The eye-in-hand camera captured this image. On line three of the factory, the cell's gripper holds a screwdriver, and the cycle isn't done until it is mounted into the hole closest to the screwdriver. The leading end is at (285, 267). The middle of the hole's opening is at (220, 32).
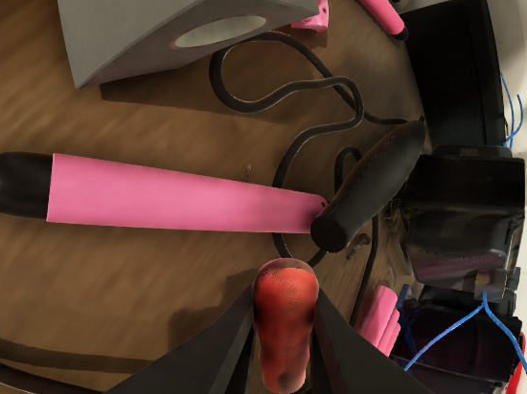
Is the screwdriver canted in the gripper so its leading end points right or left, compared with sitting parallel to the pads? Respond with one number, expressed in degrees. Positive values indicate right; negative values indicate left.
-2

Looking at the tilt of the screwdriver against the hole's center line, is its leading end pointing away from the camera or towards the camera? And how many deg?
Towards, 4°
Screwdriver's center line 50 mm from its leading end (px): (284, 363)
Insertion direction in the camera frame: [-0.24, -0.90, -0.36]
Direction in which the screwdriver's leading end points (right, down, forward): [-0.01, -0.91, -0.41]
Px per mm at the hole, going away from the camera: 0.8
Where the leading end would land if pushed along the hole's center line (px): (219, 32)
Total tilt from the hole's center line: 14°
